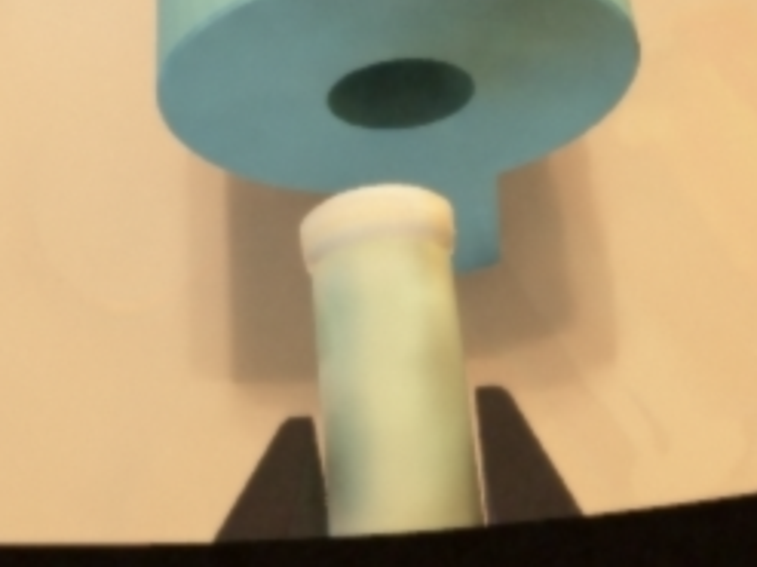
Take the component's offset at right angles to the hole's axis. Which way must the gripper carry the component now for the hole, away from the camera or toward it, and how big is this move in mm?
Away from the camera, 2.1 mm.
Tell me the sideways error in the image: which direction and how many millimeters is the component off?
Left, 4.5 mm
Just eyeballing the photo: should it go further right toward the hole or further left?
It should go further right.
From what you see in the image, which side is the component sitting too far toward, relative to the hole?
The left
